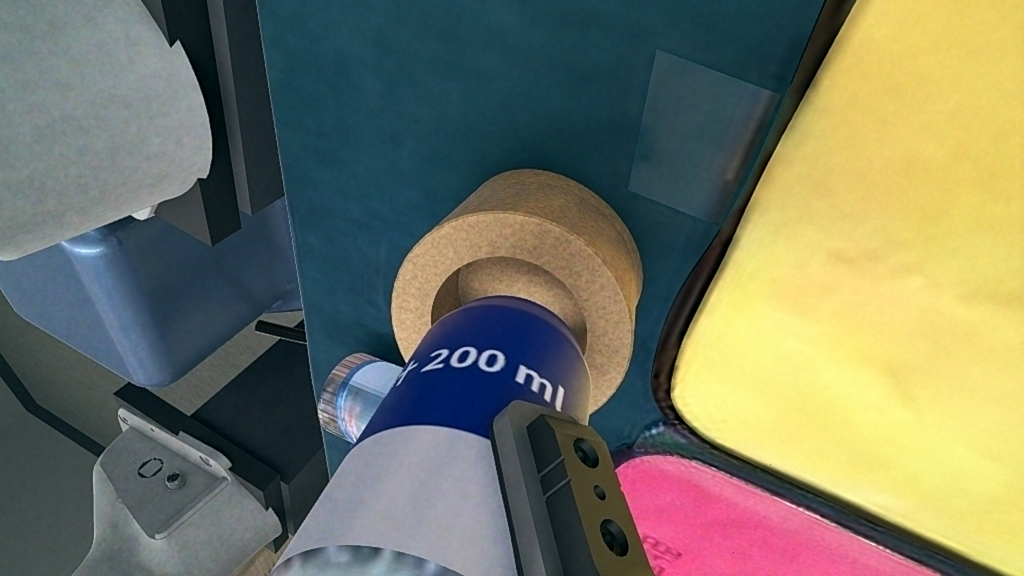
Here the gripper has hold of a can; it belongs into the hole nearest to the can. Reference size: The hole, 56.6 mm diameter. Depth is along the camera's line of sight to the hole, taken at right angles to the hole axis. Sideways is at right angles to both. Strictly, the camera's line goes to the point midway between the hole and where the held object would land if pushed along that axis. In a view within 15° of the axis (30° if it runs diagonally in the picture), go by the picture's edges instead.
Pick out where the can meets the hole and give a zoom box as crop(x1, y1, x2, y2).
crop(270, 16, 830, 576)
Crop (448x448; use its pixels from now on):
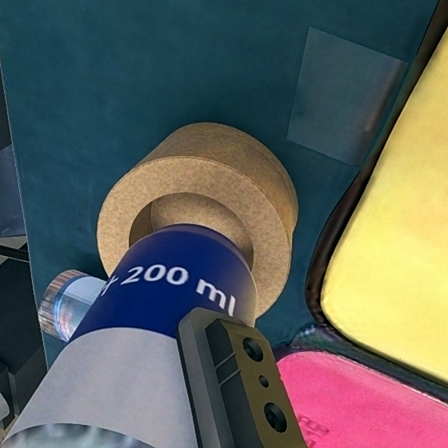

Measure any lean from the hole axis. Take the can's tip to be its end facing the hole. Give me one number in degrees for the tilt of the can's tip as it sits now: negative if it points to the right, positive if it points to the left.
+2°

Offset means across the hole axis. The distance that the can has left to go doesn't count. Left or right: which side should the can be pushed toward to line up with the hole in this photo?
left

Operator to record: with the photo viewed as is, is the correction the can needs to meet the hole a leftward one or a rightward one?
Leftward

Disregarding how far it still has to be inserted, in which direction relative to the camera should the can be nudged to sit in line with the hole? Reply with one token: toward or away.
toward

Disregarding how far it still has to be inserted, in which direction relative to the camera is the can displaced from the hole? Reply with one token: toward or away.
away

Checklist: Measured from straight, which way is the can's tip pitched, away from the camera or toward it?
The tip is pitched 2° toward the camera.

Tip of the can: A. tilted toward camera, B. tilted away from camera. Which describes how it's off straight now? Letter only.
A

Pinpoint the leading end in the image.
[191, 276]

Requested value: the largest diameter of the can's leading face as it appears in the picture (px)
119

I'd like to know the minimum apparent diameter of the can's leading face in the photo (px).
96

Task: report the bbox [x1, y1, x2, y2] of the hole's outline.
[128, 192, 253, 306]

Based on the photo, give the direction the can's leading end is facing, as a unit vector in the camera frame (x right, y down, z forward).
[0.20, -0.44, 0.87]

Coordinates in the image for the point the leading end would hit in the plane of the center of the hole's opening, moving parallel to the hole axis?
[198, 259]

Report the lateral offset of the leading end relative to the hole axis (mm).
5.1

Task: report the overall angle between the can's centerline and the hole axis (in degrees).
3
